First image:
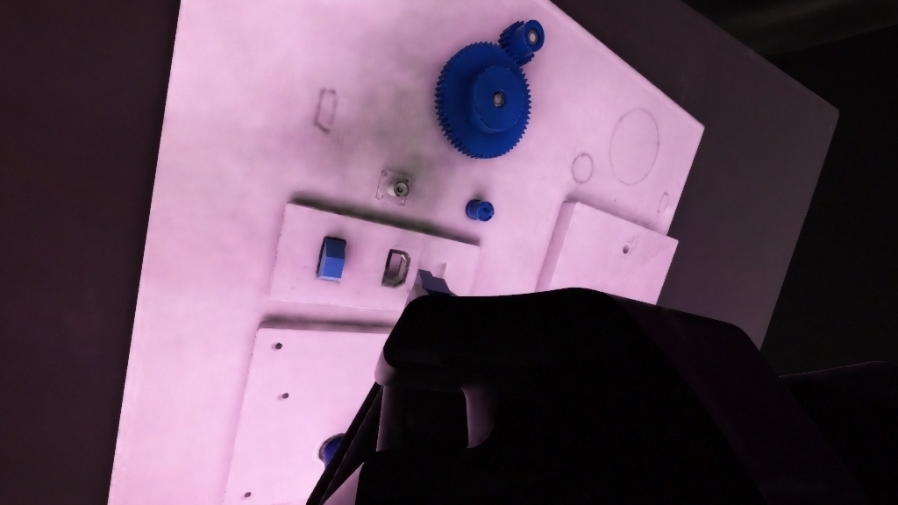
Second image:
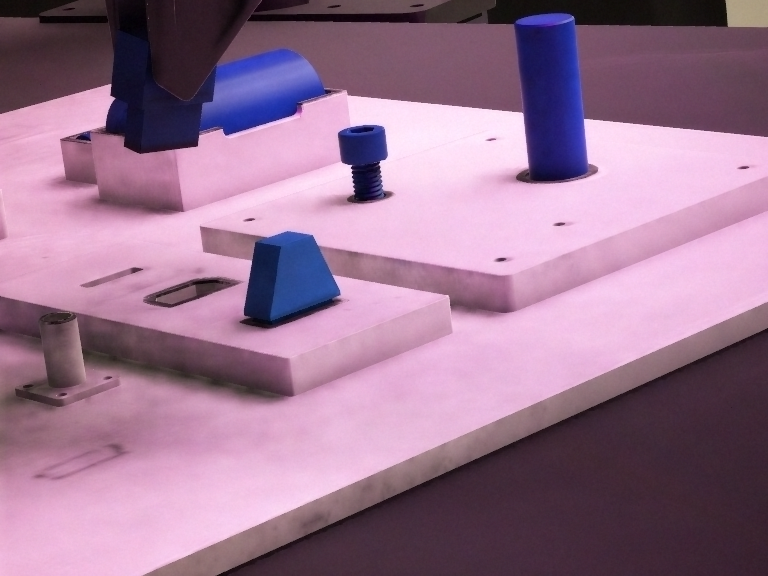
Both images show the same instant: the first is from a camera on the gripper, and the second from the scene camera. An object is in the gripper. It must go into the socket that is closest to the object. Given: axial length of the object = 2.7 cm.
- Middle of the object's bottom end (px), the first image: x=422, y=286
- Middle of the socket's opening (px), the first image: x=396, y=269
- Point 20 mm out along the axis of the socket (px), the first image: x=407, y=279
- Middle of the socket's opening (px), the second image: x=188, y=290
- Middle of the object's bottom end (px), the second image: x=157, y=144
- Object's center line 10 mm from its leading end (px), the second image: x=161, y=103
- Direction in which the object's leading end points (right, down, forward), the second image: [-0.13, 0.94, 0.32]
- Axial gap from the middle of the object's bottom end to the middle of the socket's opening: 35 mm
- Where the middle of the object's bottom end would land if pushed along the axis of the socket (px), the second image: x=178, y=291
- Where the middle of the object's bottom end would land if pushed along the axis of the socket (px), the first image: x=401, y=267
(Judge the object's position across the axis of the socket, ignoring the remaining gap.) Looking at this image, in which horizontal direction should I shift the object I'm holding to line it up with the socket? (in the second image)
To the right.
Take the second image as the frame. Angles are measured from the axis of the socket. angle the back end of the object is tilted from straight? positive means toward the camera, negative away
+5°
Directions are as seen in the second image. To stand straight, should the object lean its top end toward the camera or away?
away
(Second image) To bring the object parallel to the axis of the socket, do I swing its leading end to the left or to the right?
Right
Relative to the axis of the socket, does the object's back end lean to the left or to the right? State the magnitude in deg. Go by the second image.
13° right
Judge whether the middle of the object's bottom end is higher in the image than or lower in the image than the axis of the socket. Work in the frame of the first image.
Higher
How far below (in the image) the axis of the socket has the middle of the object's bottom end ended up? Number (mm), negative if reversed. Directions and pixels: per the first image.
-1
